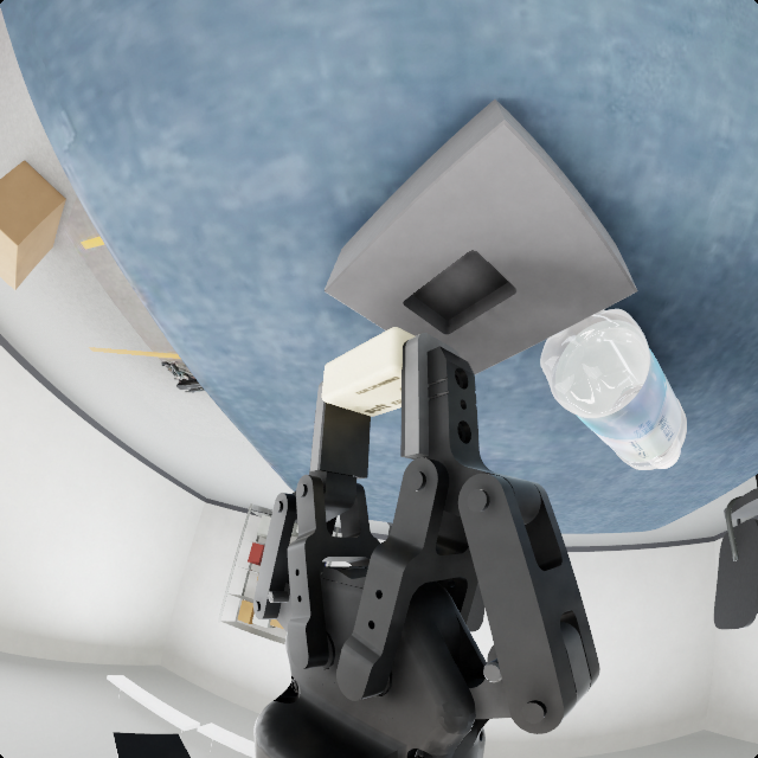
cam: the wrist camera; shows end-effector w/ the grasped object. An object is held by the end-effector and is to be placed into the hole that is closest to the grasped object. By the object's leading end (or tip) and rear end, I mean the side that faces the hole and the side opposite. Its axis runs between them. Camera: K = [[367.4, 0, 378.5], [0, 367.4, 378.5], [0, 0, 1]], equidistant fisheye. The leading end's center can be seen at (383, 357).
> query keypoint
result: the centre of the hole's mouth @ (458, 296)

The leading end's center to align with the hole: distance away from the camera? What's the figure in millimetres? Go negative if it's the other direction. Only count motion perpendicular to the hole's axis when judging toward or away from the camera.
-5

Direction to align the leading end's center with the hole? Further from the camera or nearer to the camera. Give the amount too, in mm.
5 mm nearer

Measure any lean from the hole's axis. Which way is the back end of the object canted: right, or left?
It's canted right.

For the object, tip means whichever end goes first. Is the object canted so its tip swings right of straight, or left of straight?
Left

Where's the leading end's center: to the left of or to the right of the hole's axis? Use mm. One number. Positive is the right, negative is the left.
-26

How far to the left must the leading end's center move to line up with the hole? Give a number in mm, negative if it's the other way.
-26

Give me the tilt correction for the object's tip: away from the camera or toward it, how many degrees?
Away from the camera, 10.6°

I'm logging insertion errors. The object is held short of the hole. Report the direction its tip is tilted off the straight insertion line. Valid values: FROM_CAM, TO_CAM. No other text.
TO_CAM

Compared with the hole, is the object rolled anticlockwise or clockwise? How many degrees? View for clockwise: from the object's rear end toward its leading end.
5.4° clockwise

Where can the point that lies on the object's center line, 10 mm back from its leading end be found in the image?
(382, 382)

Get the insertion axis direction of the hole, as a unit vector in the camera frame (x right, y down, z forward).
[0.17, -0.81, 0.55]

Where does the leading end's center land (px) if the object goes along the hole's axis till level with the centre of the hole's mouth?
(396, 297)
